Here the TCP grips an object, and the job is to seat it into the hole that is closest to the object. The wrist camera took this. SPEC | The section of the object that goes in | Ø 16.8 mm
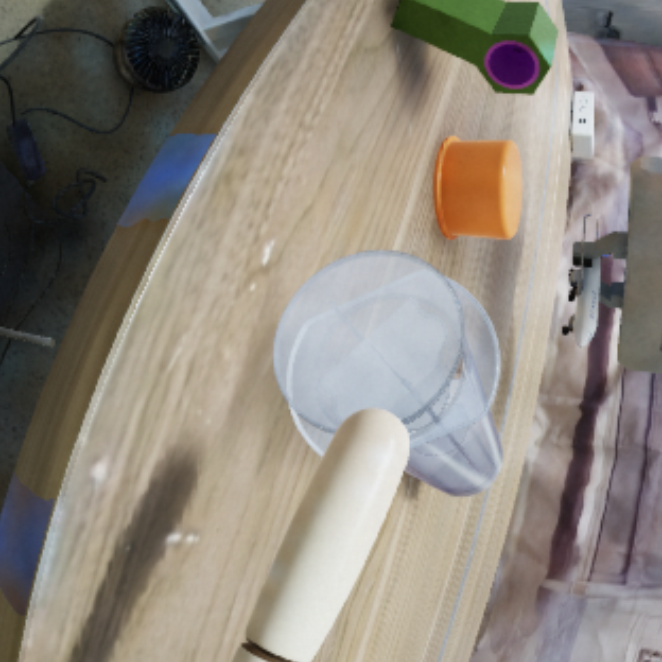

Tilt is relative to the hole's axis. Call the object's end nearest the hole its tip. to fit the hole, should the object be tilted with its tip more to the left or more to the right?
left

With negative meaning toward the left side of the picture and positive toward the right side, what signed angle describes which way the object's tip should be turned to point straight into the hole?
-3.1°

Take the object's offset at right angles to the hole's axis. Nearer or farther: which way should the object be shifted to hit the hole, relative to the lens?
Farther
